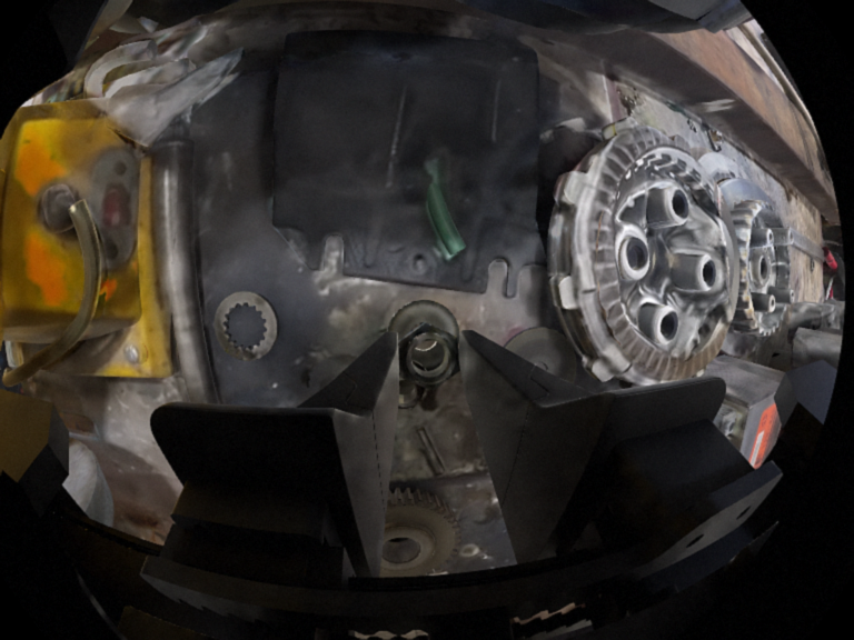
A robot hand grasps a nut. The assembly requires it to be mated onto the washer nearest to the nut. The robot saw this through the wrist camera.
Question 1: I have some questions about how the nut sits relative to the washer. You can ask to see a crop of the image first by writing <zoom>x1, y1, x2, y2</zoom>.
<zoom>340, 260, 490, 410</zoom>
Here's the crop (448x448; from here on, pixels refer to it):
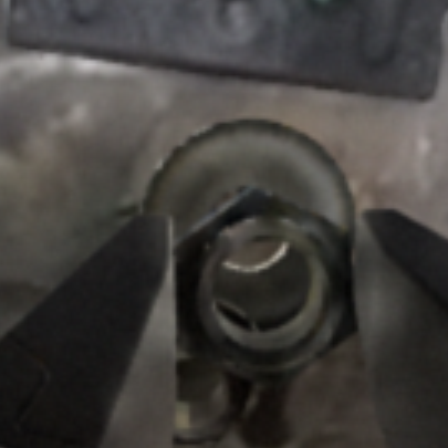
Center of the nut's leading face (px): (260, 282)
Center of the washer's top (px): (250, 230)
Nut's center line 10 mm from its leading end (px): (267, 296)
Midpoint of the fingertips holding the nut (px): (248, 258)
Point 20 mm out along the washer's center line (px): (279, 263)
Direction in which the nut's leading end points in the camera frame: [-0.08, -0.06, 1.00]
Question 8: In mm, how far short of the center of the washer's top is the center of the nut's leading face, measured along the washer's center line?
Can't tell exactly from nearly end-on: roughly 6 to 21 mm. A look from the side would help.
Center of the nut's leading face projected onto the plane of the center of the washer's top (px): (239, 253)
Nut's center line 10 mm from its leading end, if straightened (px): (276, 303)
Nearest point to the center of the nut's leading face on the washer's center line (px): (272, 255)
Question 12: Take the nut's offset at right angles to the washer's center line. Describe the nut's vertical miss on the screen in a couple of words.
Too far down
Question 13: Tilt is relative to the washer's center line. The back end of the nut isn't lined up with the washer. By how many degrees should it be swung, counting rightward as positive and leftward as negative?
+5°
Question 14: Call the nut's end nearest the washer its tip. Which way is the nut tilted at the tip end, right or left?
Right
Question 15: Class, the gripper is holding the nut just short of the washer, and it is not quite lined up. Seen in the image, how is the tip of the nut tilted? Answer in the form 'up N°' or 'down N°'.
down 5°
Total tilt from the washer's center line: 7°
